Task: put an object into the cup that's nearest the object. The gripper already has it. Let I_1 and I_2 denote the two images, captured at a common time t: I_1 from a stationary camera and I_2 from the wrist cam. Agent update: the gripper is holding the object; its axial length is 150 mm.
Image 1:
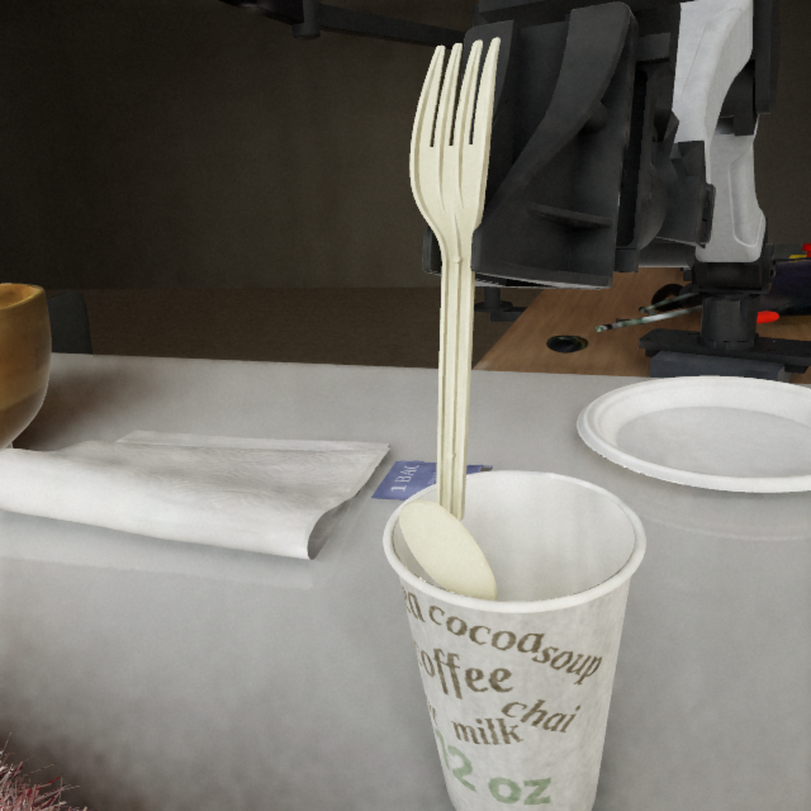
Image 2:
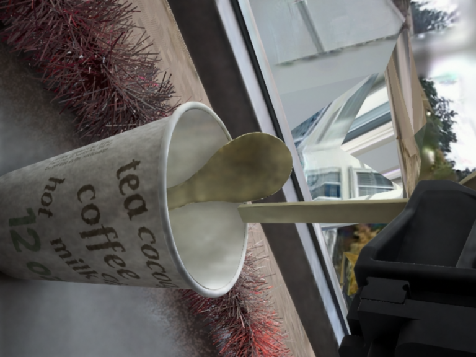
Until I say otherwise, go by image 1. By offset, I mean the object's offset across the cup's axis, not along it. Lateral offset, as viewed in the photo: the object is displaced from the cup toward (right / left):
Left
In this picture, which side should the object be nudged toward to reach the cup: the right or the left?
It should be nudged toward the right.
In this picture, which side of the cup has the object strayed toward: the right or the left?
It has strayed toward the left.
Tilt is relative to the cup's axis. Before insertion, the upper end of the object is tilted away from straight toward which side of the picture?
Right
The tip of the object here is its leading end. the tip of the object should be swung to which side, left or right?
right
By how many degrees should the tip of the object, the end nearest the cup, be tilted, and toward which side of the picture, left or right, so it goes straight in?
5° to the right
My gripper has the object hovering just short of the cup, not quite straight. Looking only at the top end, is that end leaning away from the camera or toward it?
Away from the camera.
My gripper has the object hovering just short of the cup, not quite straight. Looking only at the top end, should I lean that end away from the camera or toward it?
Toward the camera.
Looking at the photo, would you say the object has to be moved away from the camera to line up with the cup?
Yes
